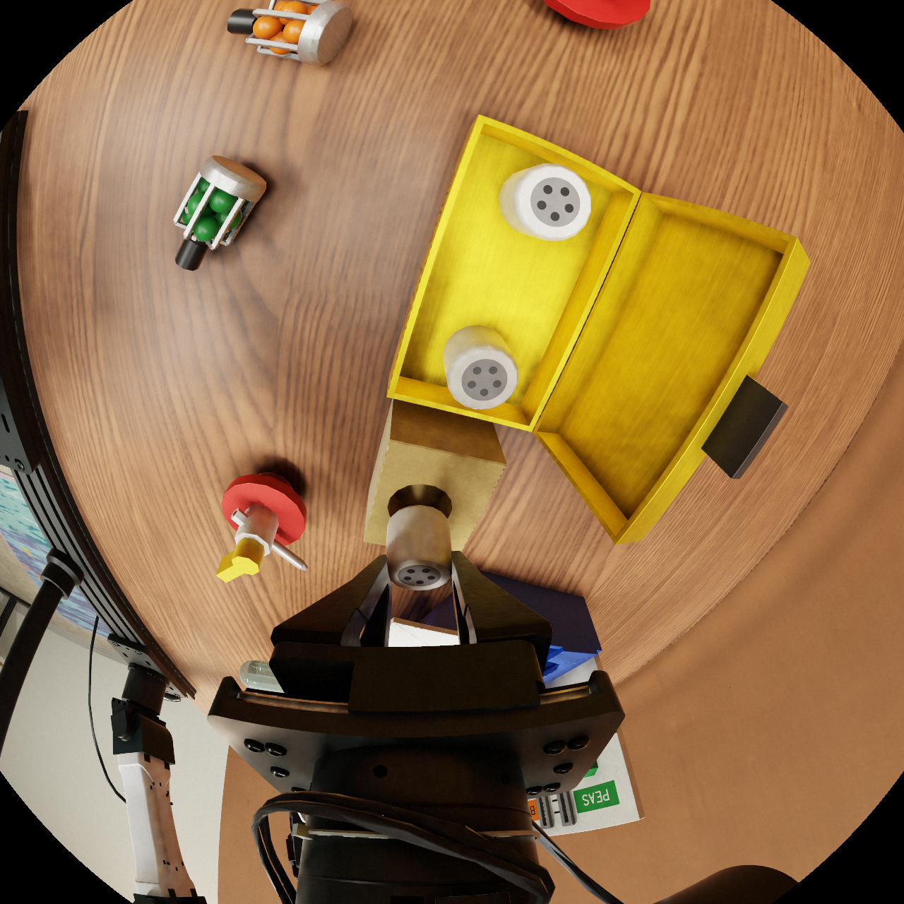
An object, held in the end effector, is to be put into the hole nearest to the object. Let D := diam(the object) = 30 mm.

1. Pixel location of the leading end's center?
[418, 523]

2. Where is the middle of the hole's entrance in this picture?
[419, 508]

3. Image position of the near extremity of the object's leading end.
[418, 503]

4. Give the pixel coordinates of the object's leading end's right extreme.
[448, 522]

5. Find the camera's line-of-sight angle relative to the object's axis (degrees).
52 degrees

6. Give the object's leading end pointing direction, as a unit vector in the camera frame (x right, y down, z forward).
[-0.06, -0.65, 0.75]

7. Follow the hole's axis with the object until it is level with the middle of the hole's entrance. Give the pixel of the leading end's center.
[418, 518]

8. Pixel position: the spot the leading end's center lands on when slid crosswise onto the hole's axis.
[420, 512]

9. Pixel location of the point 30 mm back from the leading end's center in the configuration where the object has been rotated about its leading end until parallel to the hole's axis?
[420, 573]

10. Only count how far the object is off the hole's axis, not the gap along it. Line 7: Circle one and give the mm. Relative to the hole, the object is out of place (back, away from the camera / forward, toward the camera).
Back, away from the camera, 7.2 mm

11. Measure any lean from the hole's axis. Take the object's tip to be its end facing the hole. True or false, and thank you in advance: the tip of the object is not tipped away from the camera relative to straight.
True

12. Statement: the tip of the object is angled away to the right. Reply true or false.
true

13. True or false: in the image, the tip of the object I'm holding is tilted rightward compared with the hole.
True

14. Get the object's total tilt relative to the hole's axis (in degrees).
5 degrees
